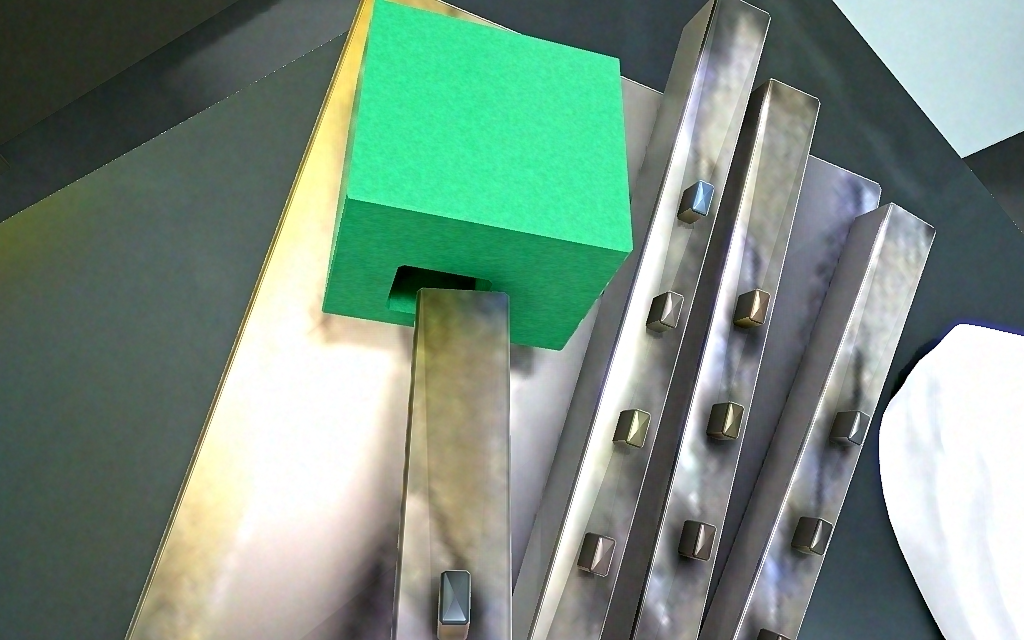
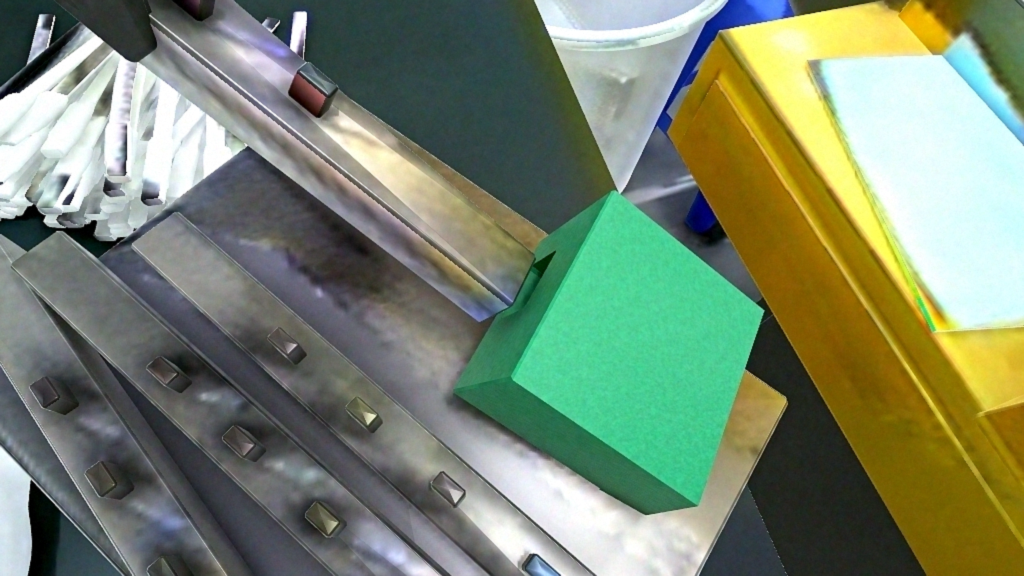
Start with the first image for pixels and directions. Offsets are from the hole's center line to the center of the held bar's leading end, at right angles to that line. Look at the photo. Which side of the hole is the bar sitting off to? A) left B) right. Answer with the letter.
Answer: B
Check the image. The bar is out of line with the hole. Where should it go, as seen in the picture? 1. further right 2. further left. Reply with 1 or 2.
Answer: 2
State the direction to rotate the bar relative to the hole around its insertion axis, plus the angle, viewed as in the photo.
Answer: clockwise, 11°
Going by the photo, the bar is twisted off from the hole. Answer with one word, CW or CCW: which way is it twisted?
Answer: CCW
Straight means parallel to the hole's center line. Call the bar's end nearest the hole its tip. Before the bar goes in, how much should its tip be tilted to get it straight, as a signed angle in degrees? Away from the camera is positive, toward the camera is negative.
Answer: -6°
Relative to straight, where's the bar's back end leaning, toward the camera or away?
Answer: It's leaning toward the camera.
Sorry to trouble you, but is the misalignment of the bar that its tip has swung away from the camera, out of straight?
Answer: Yes
